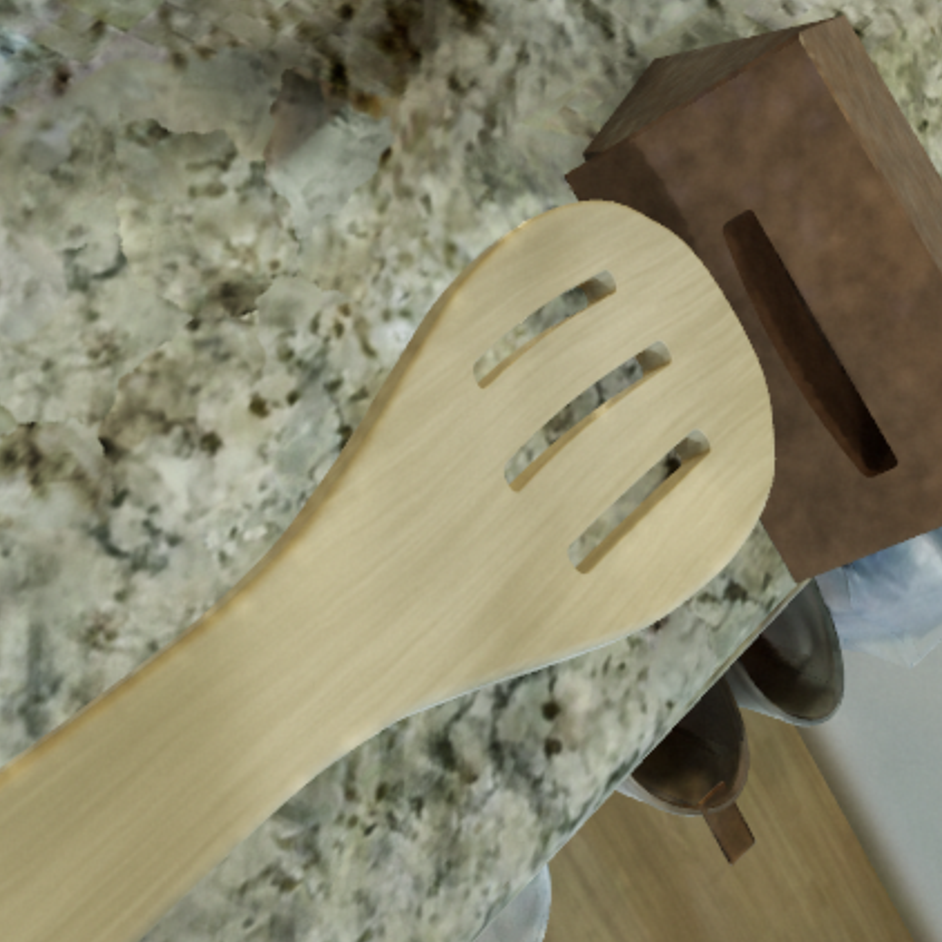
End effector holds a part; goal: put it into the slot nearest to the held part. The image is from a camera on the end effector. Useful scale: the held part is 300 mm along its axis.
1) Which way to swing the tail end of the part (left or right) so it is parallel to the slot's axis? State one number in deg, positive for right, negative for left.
2
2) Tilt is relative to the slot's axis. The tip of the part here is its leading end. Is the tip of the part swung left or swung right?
It's swung right.
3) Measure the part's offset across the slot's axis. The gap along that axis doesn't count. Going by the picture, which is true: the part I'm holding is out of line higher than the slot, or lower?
higher
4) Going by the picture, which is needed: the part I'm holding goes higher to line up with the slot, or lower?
lower
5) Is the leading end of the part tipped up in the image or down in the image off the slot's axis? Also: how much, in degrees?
Up, 3°
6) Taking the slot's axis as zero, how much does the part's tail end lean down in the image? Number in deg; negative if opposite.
3
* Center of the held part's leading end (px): (719, 311)
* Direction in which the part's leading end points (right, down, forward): [0.46, -0.21, 0.86]
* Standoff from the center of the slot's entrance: 31.0 mm
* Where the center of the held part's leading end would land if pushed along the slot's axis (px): (776, 264)
